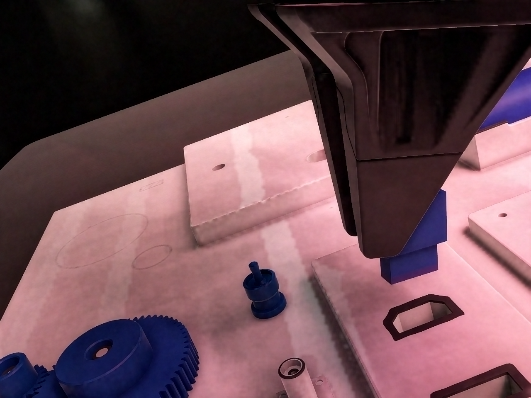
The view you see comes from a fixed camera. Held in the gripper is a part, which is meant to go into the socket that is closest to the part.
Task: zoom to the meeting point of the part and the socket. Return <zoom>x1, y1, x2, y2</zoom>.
<zoom>370, 230, 510, 370</zoom>
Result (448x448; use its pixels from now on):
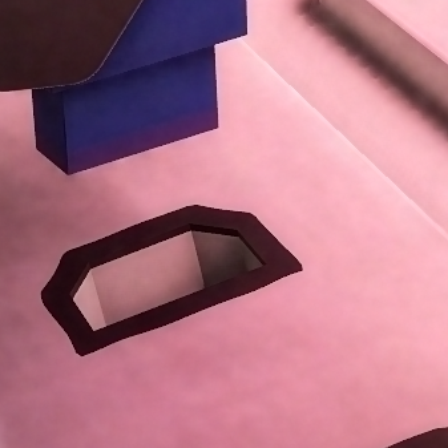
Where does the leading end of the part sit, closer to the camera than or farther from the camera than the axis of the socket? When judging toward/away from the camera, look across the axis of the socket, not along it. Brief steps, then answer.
Leading end at (121, 134), socket at (159, 269)
Gap along the axis ≈ 16.0 mm
Pushed straight in, it lands at (153, 260)
Its miss has a component of 10.1 px farther from the camera
Scale that way ≈ 6.42 px/mm
Offset = 10.1 / 6.42 = 1.6 mm
Answer: Farther
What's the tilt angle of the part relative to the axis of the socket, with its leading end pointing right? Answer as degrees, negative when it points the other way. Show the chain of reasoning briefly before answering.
Leading end at (121, 134)
10 mm back along its center line: (116, 43)
If it were straight, that would be at (99, 50)
The difference has a component of 18.1 px right
At about 10.64 px/mm, that's 18.1 / 10.64 = 1.7 mm
Its rear end leans asin(1.7 / 10) = 10° that way, so its leading end points left
Answer: -10
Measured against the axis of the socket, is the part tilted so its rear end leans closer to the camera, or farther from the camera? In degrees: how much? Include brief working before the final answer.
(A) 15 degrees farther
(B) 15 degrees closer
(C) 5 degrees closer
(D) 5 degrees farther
If it were straight, the part would be seen about 55° from end-on
It's seen about 60° from end-on
Its rear end leans 60 - 55 = 5° farther from the camera, so its leading end points closer to the camera
Answer: D
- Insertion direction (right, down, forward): [0.31, 0.86, 0.40]
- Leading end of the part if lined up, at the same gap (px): (126, 142)
